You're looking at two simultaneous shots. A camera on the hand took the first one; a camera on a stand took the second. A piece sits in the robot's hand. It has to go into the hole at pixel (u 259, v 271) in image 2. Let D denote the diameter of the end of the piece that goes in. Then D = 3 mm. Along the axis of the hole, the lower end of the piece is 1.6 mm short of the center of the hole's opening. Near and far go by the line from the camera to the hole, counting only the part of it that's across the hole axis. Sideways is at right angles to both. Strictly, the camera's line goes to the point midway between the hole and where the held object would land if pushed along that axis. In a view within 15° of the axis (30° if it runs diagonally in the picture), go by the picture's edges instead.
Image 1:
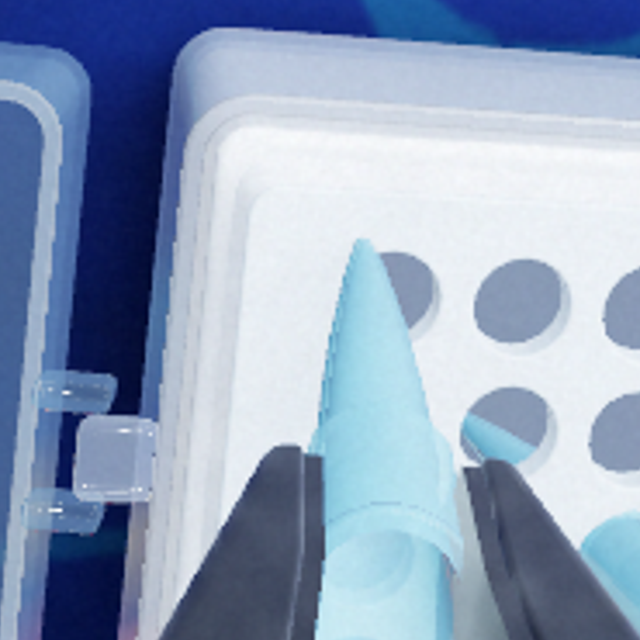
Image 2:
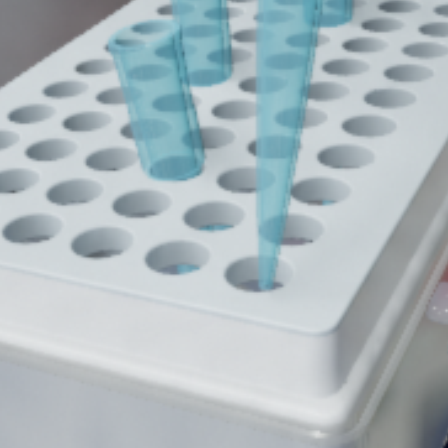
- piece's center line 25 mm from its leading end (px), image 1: (368, 339)
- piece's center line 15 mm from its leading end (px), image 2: (276, 164)
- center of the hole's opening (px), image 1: (390, 301)

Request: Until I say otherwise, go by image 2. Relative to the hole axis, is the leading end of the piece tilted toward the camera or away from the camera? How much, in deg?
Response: away, 1°
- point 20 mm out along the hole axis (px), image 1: (426, 373)

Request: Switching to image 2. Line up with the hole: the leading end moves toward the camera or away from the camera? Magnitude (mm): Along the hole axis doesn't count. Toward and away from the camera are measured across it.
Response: away, 5.4 mm
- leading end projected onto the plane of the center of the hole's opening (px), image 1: (360, 241)
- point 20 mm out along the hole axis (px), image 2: (252, 111)

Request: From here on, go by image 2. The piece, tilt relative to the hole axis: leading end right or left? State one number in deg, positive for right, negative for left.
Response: -6

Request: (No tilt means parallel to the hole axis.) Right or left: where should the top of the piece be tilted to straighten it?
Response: left
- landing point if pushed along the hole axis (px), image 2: (266, 297)
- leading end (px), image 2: (265, 286)
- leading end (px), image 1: (363, 246)

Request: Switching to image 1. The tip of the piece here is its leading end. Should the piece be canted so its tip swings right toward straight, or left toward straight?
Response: Left

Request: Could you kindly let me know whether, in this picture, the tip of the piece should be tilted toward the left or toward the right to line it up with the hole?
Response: The tip should be tilted toward the left.
